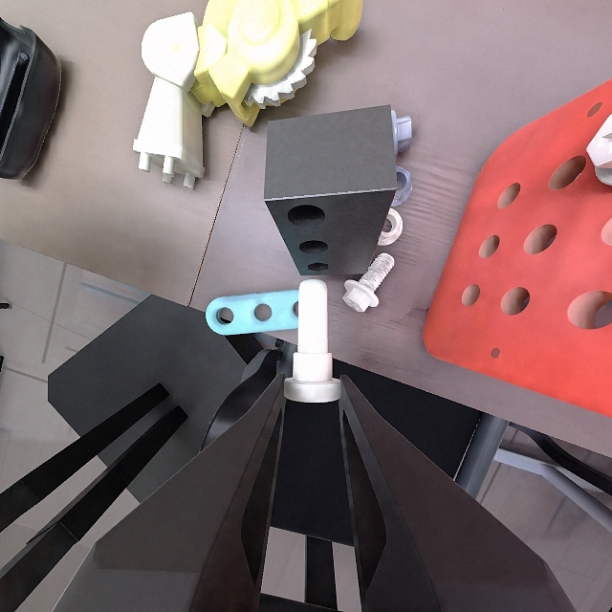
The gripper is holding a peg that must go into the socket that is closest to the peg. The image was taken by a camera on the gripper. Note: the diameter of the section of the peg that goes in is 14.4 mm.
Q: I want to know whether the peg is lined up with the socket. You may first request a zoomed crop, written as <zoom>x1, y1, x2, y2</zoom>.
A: <zoom>200, 150, 430, 380</zoom>
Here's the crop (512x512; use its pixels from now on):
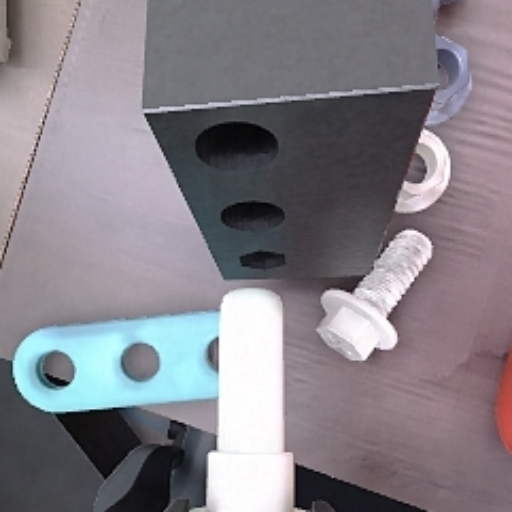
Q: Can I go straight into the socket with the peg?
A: Yes. It's lined up and straight, so slide it straight in.
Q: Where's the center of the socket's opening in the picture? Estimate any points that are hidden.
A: (252, 217)
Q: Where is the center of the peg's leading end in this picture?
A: (251, 294)
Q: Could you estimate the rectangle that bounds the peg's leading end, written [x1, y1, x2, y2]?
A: [222, 285, 280, 303]
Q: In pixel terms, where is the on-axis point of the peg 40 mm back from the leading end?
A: (250, 473)
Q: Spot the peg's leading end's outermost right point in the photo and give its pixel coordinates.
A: (281, 295)
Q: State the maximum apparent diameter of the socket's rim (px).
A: 65 px
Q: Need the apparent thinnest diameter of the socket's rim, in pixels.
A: 30 px
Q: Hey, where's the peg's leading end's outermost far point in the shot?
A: (251, 303)
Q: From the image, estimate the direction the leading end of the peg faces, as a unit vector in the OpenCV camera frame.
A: [0.01, -0.98, 0.19]
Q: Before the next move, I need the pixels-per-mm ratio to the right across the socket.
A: 4.2
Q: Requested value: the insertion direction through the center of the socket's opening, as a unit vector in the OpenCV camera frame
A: [0.01, -0.98, 0.21]
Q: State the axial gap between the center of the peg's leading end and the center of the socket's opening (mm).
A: 19.6 mm
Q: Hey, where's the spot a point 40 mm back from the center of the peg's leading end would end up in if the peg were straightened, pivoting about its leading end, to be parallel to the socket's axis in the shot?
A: (251, 473)
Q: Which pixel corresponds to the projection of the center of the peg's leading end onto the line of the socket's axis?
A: (252, 295)
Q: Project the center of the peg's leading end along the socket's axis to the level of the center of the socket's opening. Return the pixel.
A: (252, 216)
